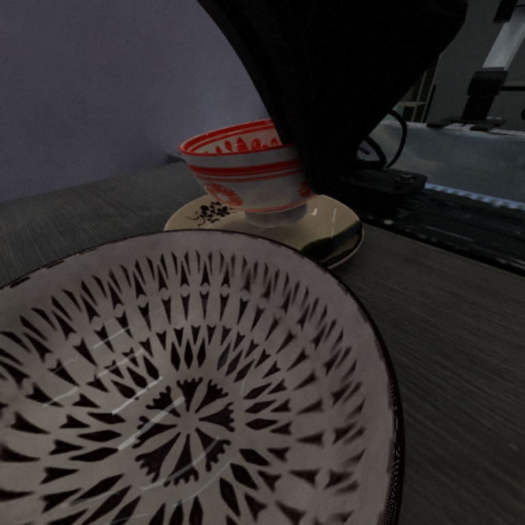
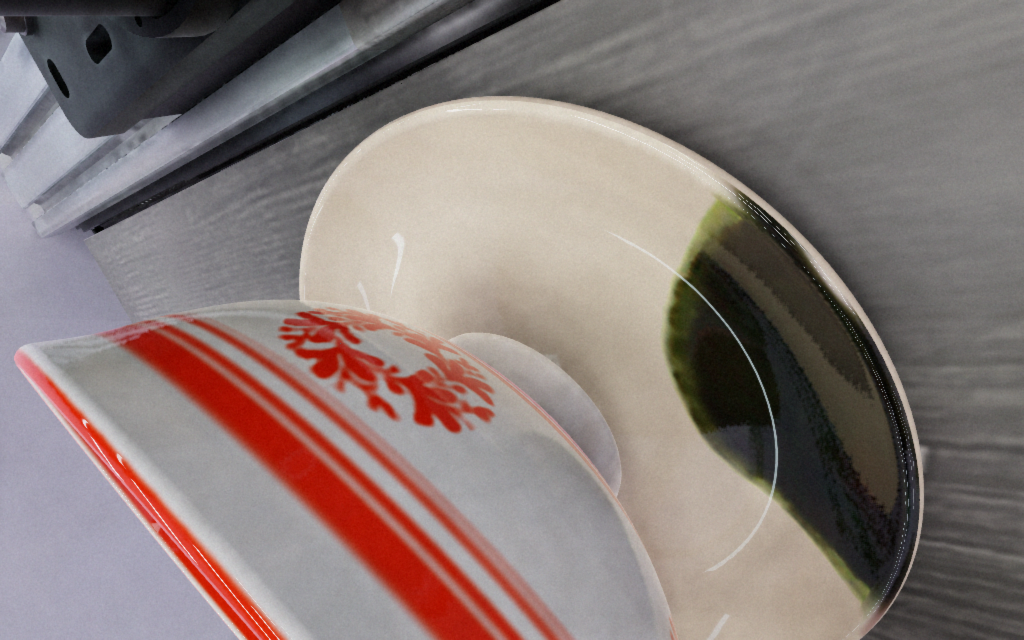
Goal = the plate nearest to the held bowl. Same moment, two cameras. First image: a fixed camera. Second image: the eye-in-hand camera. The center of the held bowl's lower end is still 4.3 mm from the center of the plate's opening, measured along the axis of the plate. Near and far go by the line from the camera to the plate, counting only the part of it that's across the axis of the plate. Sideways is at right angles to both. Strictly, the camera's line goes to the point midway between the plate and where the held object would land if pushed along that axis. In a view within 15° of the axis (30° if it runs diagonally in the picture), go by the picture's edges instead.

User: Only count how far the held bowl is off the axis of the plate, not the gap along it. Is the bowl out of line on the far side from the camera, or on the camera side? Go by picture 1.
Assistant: On the far side from the camera, 1 mm.
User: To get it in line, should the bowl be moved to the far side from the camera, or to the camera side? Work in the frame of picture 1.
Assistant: To the camera side, 1 mm.
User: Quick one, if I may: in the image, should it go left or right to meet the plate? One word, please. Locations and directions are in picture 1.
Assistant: left
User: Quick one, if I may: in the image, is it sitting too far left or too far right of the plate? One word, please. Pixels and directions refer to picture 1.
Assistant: right
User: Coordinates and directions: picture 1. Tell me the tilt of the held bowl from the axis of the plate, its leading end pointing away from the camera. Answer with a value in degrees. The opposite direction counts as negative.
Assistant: -1
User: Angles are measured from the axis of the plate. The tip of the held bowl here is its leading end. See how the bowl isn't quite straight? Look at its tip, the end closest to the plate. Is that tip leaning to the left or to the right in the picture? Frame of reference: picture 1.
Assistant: Right
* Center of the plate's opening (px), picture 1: [262, 219]
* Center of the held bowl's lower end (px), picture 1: [276, 213]
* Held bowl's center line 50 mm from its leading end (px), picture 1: [267, 145]
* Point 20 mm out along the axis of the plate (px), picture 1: [261, 195]
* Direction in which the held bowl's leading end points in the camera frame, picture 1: [0.15, 0.81, 0.56]
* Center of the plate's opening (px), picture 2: [518, 440]
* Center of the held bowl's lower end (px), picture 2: [523, 423]
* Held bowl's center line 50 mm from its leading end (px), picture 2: [342, 623]
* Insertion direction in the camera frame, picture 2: [0.53, -0.43, 0.73]
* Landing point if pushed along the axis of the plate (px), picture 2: [532, 412]
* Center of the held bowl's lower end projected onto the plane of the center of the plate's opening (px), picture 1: [276, 218]
